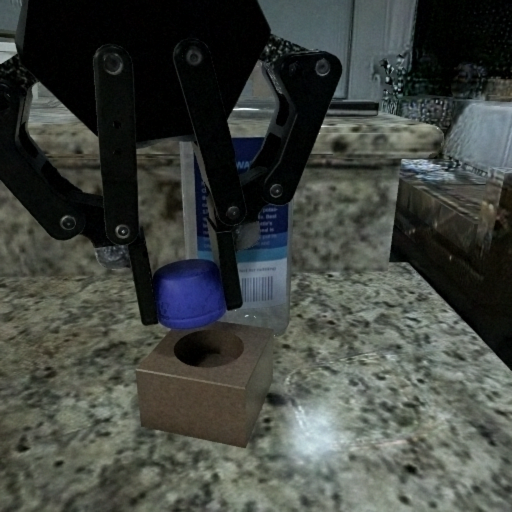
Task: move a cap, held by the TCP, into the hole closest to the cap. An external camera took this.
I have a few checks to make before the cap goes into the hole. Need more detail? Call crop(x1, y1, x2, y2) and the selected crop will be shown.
crop(70, 230, 260, 420)
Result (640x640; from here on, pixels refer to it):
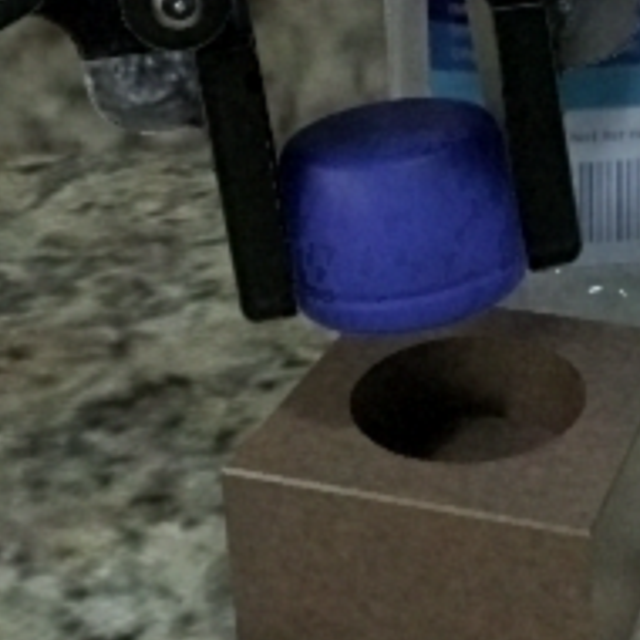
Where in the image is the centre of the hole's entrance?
(468, 395)
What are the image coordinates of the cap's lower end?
(415, 290)
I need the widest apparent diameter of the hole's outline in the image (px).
237 px
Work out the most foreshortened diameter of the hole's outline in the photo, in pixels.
127 px
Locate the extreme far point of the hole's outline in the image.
(464, 335)
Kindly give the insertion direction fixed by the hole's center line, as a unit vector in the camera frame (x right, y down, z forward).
[-0.01, 0.93, 0.36]
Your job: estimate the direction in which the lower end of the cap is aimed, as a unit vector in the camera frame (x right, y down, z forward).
[0.10, 0.95, 0.30]
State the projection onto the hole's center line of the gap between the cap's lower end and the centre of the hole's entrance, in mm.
18 mm
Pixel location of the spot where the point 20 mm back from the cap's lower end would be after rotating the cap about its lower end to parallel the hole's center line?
(408, 149)
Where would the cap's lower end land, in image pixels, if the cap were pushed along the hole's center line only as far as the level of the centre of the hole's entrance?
(420, 412)
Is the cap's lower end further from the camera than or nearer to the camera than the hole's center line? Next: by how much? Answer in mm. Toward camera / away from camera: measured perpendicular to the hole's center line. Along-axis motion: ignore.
Nearer, 3 mm
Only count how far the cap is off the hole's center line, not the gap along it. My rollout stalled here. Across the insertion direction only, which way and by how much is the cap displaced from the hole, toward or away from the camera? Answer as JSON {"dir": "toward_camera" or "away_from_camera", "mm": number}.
{"dir": "toward_camera", "mm": 3}
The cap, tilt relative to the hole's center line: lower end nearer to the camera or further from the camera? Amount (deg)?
Nearer, 4 deg
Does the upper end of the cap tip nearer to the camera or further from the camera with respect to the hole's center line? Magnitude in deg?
Further, 4 deg
